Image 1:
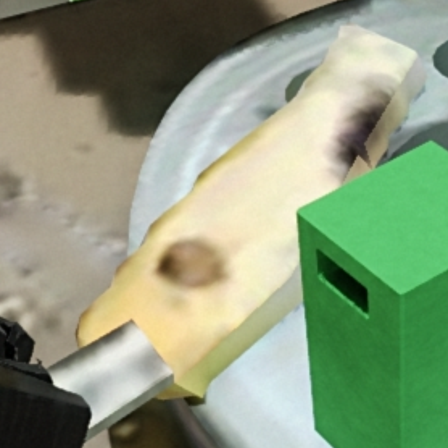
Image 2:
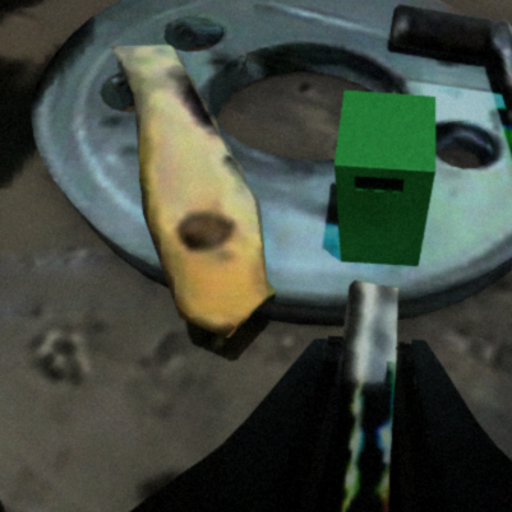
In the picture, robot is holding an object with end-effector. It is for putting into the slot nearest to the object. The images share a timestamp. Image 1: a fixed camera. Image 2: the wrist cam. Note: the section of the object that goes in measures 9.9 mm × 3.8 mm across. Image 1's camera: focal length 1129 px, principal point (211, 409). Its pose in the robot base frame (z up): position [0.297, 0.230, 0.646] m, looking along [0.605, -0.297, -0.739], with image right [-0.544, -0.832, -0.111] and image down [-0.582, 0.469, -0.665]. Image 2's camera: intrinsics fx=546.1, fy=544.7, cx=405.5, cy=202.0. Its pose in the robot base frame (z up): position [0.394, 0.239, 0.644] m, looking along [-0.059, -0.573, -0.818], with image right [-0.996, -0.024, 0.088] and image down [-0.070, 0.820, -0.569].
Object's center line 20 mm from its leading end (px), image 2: (366, 389)
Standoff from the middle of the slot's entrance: 30.3 mm
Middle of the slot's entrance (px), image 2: (379, 185)
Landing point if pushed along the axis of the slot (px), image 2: (382, 169)
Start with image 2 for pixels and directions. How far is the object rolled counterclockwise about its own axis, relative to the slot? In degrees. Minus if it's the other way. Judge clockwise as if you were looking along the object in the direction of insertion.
-20
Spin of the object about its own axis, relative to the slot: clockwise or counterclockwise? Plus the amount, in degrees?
Clockwise, 20 degrees
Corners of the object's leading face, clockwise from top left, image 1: (132, 316), (173, 371), (174, 384), (134, 330)
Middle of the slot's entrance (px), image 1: (342, 283)
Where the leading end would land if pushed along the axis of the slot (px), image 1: (342, 250)
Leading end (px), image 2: (373, 286)
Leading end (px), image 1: (153, 350)
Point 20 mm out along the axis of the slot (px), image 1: (223, 347)
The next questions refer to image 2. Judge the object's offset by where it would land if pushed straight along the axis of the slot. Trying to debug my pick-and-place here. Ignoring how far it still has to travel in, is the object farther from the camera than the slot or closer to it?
Closer
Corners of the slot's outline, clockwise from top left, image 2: (354, 176), (404, 179), (402, 193), (354, 190)
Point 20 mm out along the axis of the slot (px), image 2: (373, 256)
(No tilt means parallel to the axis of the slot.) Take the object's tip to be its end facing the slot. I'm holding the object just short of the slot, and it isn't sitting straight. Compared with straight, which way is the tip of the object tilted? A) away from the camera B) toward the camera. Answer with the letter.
B
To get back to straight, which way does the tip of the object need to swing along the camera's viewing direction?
Away from the camera
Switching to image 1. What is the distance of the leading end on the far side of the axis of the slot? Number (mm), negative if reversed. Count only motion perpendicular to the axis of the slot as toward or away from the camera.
-5.0
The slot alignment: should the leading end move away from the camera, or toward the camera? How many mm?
Away, 5.0 mm
